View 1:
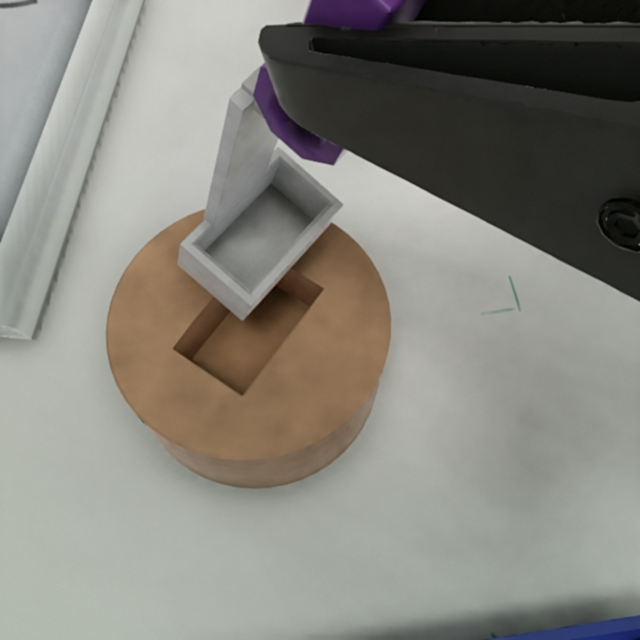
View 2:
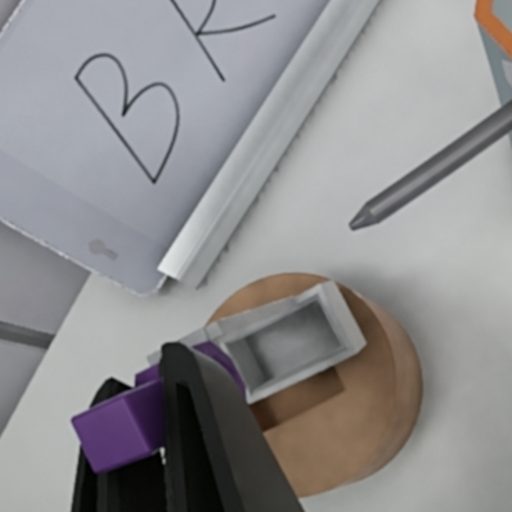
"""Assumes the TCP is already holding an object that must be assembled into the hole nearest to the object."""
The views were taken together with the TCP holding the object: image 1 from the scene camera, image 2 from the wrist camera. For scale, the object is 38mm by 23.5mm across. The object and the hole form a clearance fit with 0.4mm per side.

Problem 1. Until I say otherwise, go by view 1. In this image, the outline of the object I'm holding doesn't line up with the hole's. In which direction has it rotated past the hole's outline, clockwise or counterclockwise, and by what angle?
Clockwise, 3.4°.

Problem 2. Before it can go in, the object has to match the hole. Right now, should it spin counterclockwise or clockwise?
counterclockwise

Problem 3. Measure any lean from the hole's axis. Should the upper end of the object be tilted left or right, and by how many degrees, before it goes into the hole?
Left, 11.3 degrees

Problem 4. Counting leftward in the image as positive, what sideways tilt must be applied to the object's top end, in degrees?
11.3°

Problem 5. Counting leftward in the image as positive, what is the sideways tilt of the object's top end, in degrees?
-11.3°

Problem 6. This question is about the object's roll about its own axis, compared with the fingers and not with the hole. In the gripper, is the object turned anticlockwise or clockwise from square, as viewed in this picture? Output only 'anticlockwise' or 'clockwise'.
clockwise

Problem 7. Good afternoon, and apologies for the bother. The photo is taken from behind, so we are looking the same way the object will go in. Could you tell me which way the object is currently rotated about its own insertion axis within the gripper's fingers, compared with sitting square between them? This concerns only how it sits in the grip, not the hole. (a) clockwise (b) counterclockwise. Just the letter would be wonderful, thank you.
a

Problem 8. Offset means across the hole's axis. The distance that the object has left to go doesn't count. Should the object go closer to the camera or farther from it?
Closer

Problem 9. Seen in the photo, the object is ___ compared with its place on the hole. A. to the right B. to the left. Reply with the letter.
A

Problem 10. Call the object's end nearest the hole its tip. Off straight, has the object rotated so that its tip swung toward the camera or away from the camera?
Away from the camera
